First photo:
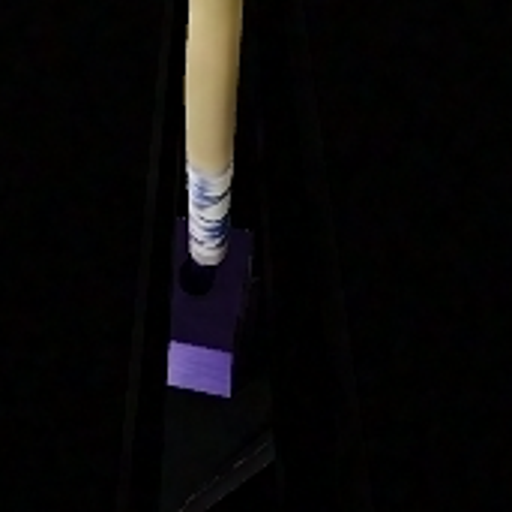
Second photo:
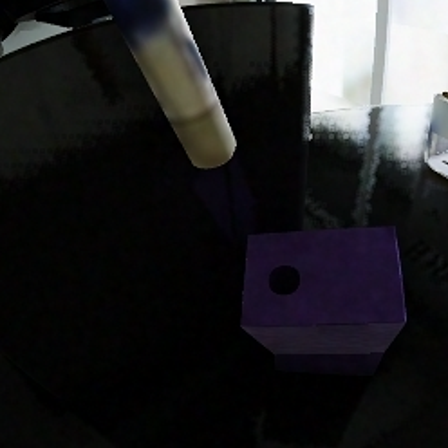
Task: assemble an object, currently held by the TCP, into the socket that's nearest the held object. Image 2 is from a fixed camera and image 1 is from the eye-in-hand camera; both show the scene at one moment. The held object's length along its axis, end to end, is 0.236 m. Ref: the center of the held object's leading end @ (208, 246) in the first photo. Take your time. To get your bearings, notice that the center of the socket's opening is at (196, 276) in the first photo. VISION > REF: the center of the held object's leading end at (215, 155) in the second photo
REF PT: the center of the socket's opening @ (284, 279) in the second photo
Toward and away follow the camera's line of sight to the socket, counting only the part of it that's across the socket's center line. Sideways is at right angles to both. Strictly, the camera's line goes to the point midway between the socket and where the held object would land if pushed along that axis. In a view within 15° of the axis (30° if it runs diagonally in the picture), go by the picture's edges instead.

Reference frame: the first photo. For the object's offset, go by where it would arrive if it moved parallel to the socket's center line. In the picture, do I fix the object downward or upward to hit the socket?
Fix it upward in the picture.
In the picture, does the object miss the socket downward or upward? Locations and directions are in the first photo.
It misses downward in the picture.
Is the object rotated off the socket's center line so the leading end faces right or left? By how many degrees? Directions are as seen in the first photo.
Left, 1 deg
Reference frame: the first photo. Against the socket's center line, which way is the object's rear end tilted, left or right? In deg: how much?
Right, 1 deg
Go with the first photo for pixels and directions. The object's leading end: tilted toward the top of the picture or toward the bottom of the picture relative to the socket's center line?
Up
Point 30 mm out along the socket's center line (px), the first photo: (195, 235)
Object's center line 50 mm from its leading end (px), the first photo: (210, 186)
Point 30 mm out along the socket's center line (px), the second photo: (253, 211)
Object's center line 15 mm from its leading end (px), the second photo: (176, 73)
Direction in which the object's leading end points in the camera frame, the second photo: [0.24, 0.49, 0.84]
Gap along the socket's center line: 39.9 mm
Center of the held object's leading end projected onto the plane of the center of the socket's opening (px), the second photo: (270, 265)
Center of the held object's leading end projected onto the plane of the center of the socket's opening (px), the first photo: (209, 300)
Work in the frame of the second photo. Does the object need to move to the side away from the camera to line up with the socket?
No
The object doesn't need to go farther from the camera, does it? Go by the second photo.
No, it doesn't.
